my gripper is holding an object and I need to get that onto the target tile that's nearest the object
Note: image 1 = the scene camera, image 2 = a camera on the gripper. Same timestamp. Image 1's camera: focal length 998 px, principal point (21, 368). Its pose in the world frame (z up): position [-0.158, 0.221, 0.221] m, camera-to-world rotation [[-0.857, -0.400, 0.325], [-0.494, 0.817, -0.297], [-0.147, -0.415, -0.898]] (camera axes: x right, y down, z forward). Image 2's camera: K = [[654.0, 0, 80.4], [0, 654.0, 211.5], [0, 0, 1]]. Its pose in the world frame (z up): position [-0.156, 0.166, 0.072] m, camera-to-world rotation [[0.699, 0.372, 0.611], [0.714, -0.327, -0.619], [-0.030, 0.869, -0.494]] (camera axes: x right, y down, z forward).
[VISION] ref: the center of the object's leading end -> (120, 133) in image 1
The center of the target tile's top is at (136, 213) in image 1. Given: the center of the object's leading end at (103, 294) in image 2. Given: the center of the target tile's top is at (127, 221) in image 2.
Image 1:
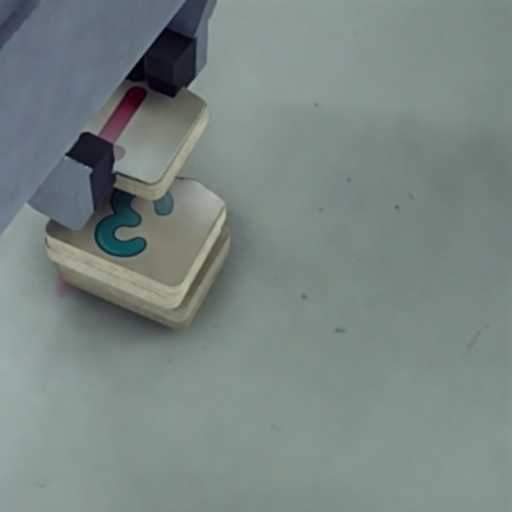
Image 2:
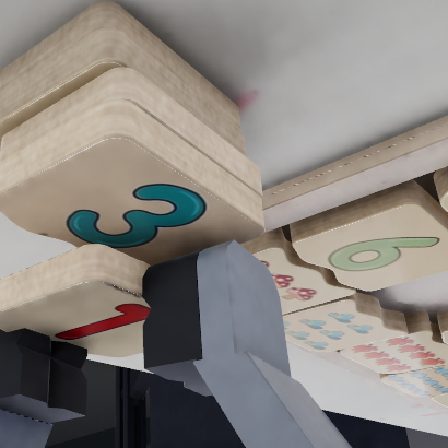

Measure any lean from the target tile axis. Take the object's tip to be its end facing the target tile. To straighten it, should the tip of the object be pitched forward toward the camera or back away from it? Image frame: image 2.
The tip should be pitched back away from the camera.

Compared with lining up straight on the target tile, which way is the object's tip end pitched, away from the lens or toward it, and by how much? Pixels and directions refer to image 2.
Toward the lens, 2°

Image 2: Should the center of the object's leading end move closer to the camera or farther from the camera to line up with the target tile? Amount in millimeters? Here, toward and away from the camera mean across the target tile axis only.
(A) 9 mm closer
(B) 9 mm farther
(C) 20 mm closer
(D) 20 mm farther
C

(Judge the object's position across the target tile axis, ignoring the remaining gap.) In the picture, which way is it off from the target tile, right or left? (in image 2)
left

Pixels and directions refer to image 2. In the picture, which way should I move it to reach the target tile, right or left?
right

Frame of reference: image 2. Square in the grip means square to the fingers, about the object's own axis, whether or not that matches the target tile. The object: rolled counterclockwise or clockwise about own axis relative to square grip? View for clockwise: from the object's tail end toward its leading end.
counterclockwise

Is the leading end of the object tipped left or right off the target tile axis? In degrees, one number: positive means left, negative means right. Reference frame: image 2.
3
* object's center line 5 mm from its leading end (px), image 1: (117, 120)
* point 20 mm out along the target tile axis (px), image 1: (132, 161)
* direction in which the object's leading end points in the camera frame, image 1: [0.20, 0.43, 0.88]
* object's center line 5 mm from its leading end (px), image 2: (104, 322)
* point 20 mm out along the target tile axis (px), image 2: (127, 350)
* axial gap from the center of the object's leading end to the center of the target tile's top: 4 mm
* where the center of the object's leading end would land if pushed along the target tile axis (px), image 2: (104, 275)
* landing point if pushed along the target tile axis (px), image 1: (120, 143)

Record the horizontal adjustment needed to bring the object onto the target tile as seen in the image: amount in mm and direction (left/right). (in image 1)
2 mm right

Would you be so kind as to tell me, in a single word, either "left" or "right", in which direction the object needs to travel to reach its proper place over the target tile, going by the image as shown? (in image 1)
right
